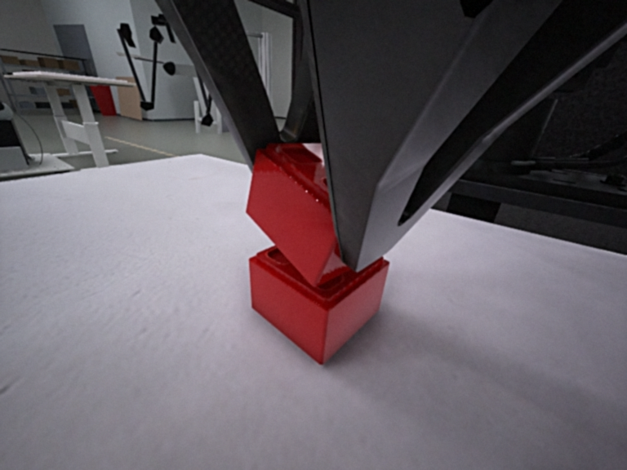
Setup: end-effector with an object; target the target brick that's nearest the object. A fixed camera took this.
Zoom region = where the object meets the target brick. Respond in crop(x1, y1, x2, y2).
crop(210, 180, 420, 390)
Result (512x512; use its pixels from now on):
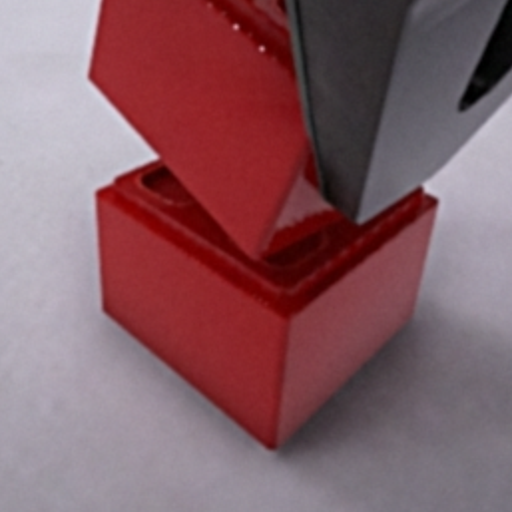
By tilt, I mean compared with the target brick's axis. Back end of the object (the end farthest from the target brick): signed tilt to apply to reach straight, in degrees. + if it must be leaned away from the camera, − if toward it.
9°
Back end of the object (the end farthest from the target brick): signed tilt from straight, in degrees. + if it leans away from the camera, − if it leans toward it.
-9°
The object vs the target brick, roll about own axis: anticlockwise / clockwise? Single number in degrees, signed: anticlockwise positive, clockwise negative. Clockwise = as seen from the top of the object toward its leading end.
-4
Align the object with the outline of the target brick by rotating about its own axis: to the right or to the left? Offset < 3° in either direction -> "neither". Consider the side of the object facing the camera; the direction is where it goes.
right
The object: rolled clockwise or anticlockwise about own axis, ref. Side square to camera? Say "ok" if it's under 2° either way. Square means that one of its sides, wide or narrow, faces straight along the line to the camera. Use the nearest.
clockwise
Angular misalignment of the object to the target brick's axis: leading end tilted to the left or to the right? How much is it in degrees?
14° left
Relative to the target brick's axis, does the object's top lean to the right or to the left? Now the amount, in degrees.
14° right
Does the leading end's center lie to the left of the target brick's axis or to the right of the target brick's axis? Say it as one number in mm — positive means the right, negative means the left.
-1.4
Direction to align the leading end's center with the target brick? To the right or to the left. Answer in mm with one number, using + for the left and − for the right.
-1.4
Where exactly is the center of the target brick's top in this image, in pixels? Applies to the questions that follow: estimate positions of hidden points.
[271, 182]
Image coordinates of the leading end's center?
[263, 126]
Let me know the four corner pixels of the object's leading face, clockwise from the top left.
[84, 76], [270, 40], [430, 173], [253, 264]
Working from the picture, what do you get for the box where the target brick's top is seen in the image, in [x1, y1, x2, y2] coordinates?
[105, 111, 431, 293]
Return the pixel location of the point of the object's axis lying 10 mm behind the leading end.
[290, 58]
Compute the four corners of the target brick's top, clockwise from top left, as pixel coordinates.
[105, 178], [261, 111], [431, 186], [286, 293]
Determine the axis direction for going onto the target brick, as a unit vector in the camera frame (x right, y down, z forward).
[-0.06, 0.89, 0.46]
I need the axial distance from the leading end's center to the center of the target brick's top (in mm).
6.7
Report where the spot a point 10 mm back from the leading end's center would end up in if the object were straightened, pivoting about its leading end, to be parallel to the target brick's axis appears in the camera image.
[269, 48]
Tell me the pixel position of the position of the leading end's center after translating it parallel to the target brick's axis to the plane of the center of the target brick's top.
[260, 174]
